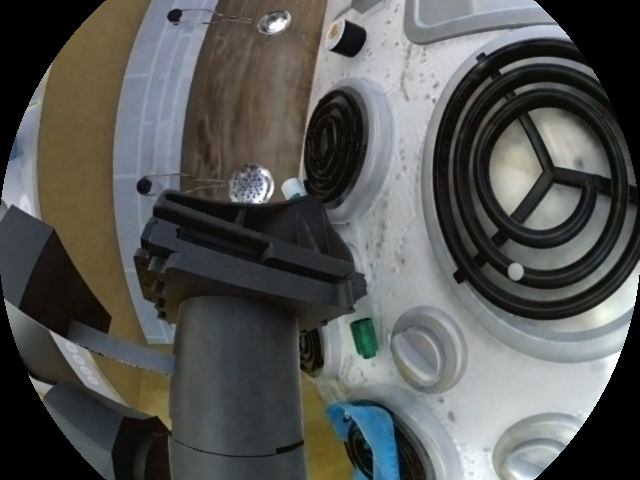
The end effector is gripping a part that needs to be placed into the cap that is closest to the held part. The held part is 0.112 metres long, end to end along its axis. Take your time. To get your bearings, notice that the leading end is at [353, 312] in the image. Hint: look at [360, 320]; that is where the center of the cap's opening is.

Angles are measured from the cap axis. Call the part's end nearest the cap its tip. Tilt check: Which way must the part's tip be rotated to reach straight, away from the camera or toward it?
The tip must be rotated 8° away from the camera.
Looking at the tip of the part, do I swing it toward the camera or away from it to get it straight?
Away
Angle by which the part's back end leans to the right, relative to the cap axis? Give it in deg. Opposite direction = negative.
-12
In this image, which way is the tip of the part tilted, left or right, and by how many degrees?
Right, 12 degrees
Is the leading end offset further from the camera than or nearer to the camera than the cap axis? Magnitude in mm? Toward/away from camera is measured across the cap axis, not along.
Can't tell exactly from this view: probably between 9.0 mm nearer and 7.0 mm further. A closer look or another angle would help.
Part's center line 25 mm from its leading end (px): [337, 279]
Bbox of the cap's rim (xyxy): [351, 317, 370, 324]
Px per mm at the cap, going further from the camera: 0.3
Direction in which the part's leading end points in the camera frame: [0.41, 0.84, -0.36]
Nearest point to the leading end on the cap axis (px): [358, 310]
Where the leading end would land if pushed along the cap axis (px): [356, 323]
